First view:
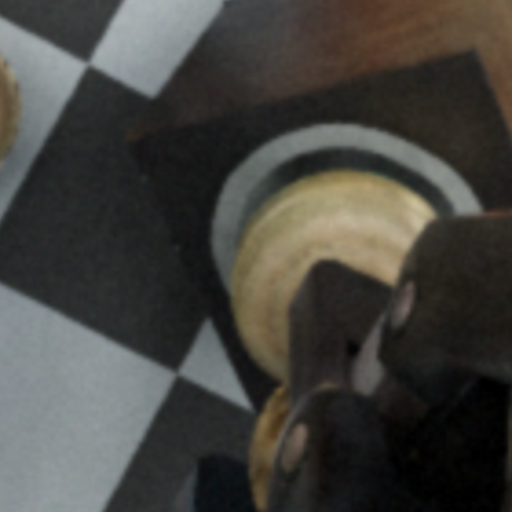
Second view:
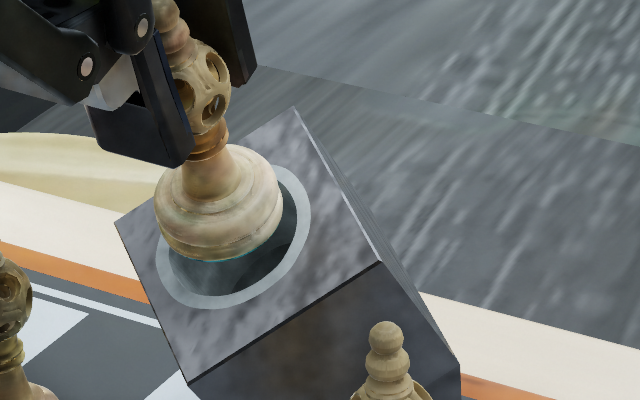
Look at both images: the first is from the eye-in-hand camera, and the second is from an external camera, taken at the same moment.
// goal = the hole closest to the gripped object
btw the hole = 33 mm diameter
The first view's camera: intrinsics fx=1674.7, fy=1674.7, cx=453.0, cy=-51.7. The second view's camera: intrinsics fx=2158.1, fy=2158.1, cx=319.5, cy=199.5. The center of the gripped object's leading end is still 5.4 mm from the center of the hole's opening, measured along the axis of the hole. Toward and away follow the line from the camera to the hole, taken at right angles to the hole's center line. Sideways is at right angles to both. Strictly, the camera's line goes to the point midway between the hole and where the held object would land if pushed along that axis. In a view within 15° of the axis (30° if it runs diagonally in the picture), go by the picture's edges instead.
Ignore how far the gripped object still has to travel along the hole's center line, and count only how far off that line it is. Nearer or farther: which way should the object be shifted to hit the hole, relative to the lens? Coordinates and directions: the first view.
Farther

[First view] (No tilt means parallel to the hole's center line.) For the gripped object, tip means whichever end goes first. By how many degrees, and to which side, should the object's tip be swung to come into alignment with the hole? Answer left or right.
11 degrees, right

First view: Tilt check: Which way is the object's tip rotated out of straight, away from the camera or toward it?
The tip is rotated 11° away from the camera.
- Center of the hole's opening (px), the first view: [352, 253]
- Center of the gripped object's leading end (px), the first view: [344, 265]
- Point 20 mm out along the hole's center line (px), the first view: [315, 339]
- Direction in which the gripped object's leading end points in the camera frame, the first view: [-0.08, -0.28, 0.96]
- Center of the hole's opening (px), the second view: [232, 234]
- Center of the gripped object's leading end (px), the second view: [222, 216]
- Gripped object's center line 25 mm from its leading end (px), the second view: [200, 143]
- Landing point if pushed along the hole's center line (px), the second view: [233, 228]
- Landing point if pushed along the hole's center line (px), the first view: [353, 244]
